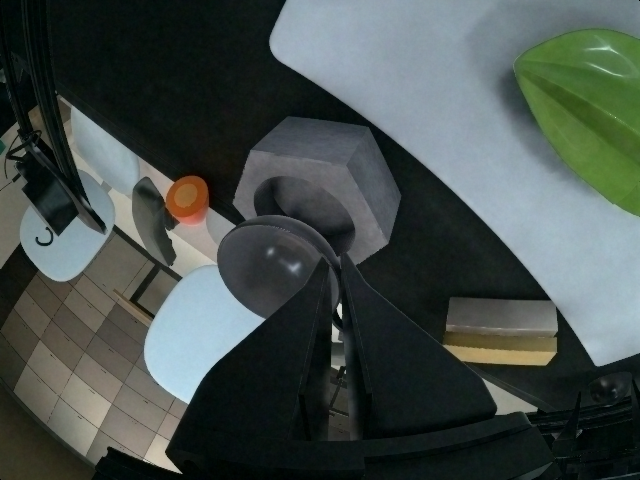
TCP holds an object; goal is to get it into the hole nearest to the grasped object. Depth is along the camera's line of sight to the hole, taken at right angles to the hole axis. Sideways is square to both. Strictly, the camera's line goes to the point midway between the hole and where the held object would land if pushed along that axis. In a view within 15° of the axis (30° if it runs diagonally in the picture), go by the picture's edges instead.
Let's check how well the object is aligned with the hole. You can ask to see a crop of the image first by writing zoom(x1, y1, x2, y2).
zoom(200, 110, 430, 340)
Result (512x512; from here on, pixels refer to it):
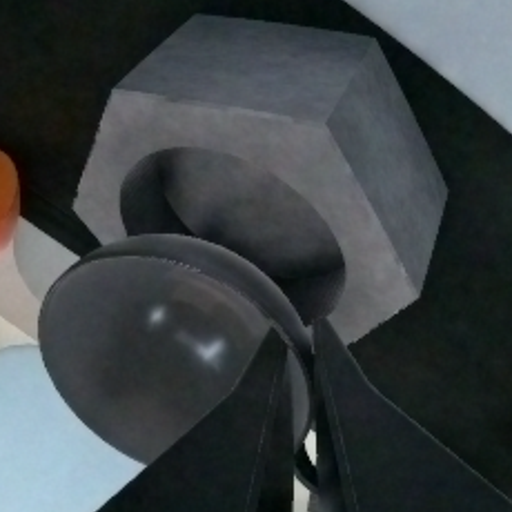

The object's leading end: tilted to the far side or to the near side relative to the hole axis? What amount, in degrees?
far side, 17.3 degrees

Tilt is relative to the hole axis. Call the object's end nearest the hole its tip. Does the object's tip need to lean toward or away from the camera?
It needs to lean toward the camera.

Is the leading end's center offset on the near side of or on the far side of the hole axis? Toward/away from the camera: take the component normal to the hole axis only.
far side

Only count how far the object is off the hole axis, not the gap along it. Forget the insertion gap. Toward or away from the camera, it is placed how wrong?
Too far away from the camera

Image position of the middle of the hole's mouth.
(226, 248)

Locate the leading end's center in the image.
(214, 300)

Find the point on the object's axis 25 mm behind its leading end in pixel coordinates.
(168, 379)

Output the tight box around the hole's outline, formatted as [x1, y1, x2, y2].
[119, 147, 345, 330]

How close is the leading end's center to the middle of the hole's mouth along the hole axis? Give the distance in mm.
5 mm

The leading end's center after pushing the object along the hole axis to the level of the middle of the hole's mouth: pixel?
(224, 283)

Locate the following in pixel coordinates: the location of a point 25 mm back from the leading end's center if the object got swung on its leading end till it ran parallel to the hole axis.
(158, 399)
